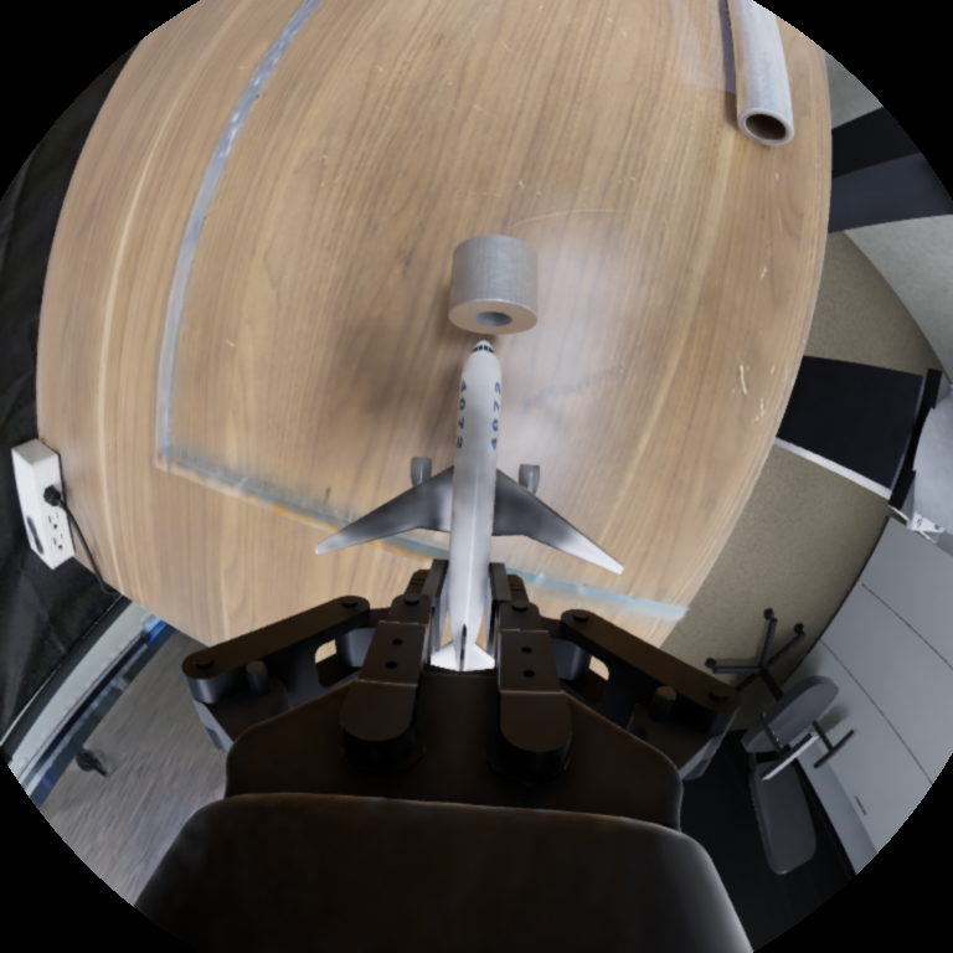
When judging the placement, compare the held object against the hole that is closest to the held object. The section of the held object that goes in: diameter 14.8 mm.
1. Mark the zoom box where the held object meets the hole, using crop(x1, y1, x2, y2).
crop(390, 240, 600, 450)
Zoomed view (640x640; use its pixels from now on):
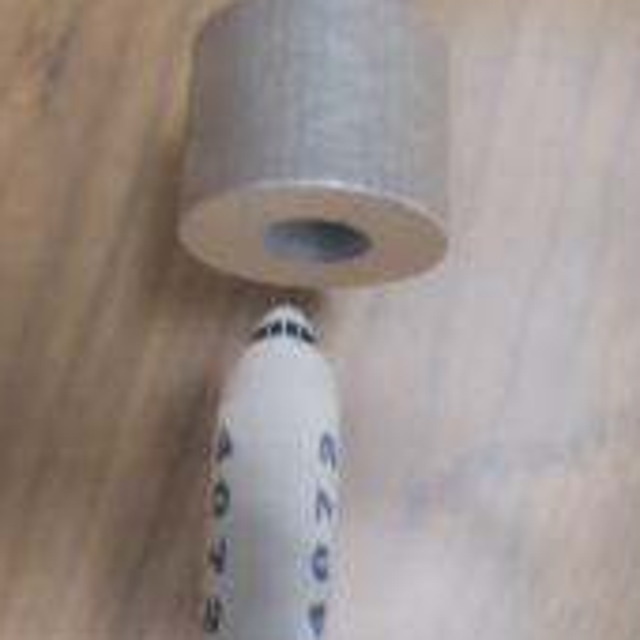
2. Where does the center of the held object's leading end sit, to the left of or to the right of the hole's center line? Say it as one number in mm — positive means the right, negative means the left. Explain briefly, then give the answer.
Leading end at x=286, y=306, hole at x=313, y=242
Gap along the axis ≈ 10.0 mm
Pushed straight in, it lands at x=290, y=238
Its miss has a component of 23.7 px to the left
Scale that way ≈ 7.31 px/mm
Offset = 23.7 / 7.31 = 3.2 mm
=> -3.2
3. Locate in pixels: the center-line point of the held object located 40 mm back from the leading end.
x=266, y=598
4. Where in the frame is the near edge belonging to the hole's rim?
x=315, y=219
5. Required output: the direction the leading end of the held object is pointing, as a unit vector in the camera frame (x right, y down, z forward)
[0.07, -1.00, -0.01]
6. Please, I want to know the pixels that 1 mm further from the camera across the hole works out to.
2.7
